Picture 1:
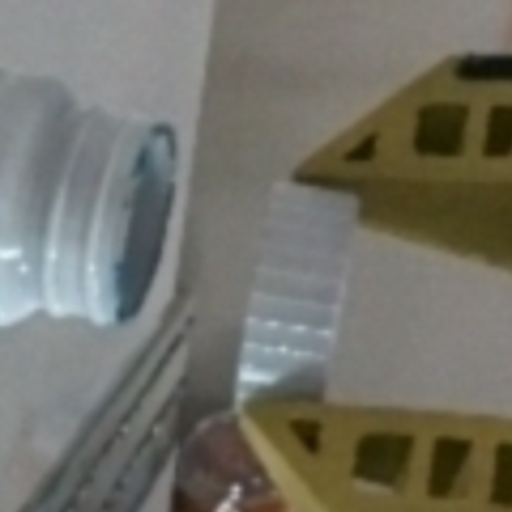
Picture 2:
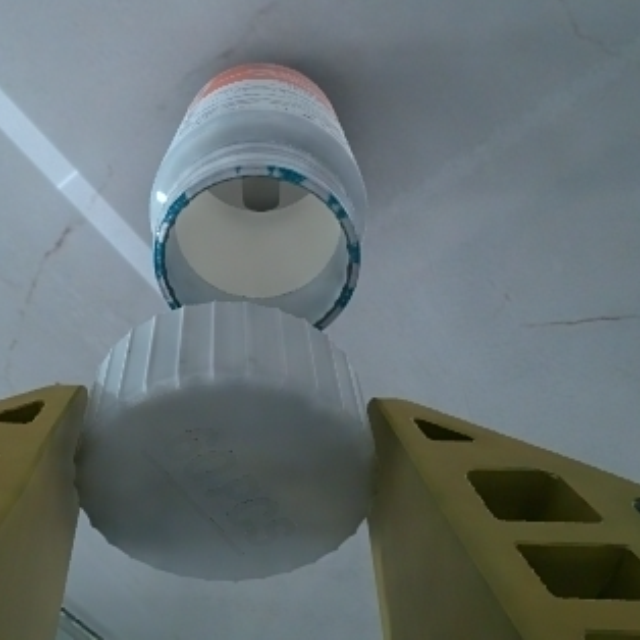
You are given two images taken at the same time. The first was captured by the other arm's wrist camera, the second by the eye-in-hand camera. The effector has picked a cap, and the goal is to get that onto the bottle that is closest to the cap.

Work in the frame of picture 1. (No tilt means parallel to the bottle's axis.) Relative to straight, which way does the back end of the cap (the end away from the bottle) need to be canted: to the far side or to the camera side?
Camera side
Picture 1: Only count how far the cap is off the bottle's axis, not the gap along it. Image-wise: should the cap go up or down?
Up
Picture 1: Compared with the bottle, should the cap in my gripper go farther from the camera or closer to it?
It should go closer to the camera.
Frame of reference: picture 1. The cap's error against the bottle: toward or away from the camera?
Away
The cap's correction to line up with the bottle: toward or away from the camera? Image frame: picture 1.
Toward
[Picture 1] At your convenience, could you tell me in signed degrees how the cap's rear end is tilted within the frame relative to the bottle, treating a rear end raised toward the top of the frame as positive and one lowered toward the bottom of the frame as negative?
+2°
